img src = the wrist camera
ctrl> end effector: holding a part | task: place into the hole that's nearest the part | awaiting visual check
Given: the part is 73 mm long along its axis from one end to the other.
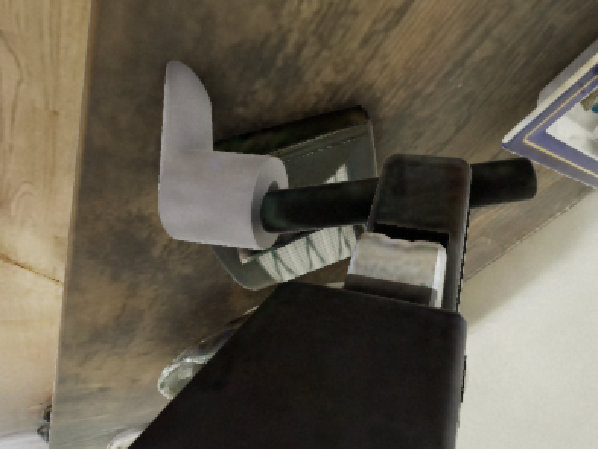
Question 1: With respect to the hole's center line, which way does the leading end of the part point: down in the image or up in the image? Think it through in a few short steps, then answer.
Leading end at (265, 213)
50 mm back along its center line: (443, 189)
If it were straight, that would be at (444, 231)
The difference has a component of 41.6 px up in the image
At about 3.79 px/mm, that's 41.6 / 3.79 = 11.0 mm
Its rear end leans asin(11.0 / 50) = 13° that way, so its leading end points down in the image
=> down

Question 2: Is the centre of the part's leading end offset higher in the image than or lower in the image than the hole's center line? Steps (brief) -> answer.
Leading end at (265, 213), hole at (271, 203)
Gap along the axis ≈ 1.9 mm
Pushed straight in, it lands at (258, 212)
Its miss has a component of 10.6 px down in the image
Scale that way ≈ 3.42 px/mm
Offset = 10.6 / 3.42 = 3.1 mm
=> lower

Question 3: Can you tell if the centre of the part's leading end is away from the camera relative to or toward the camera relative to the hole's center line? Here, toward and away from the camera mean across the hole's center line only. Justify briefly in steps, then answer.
Leading end at (265, 213), hole at (271, 203)
Gap along the axis ≈ 1.9 mm
Pushed straight in, it lands at (258, 212)
Its miss has a component of 11.7 px toward the camera
Scale that way ≈ 1.36 px/mm
Offset = 11.7 / 1.36 = 8.6 mm
=> toward
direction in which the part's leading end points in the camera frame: [-0.98, 0.13, 0.15]
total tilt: 13 degrees
